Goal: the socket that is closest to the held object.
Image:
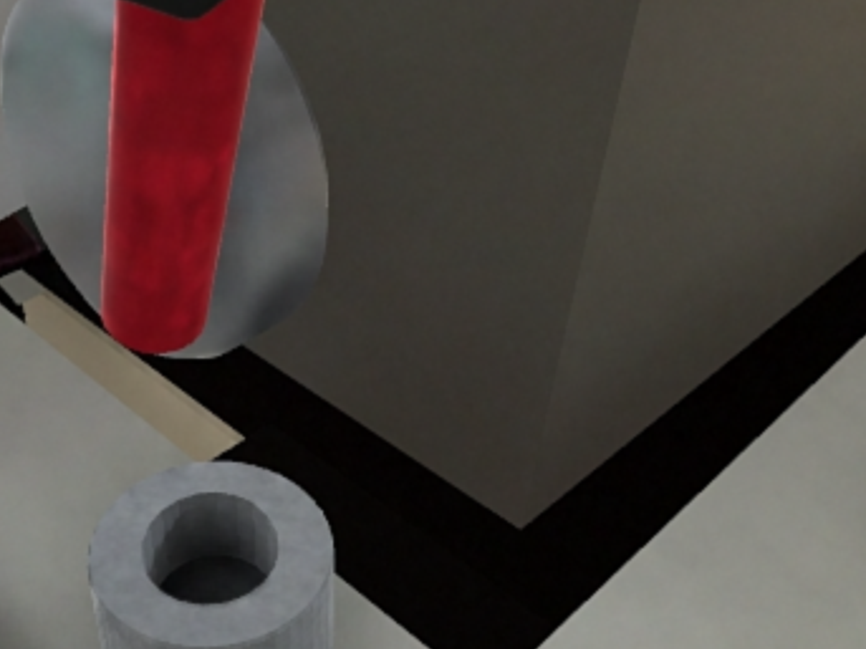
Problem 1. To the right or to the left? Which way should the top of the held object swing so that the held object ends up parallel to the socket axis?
left
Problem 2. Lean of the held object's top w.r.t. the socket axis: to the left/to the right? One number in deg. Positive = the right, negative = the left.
9
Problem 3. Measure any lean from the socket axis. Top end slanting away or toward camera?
toward
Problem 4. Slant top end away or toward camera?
away
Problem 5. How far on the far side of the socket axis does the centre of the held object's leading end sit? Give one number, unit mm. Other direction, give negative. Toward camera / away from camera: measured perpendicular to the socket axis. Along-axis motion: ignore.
8
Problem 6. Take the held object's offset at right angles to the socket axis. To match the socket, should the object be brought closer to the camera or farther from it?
Closer
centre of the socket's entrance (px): (209, 545)
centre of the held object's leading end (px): (153, 314)
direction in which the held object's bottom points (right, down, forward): [-0.11, 0.79, 0.60]
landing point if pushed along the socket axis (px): (174, 500)
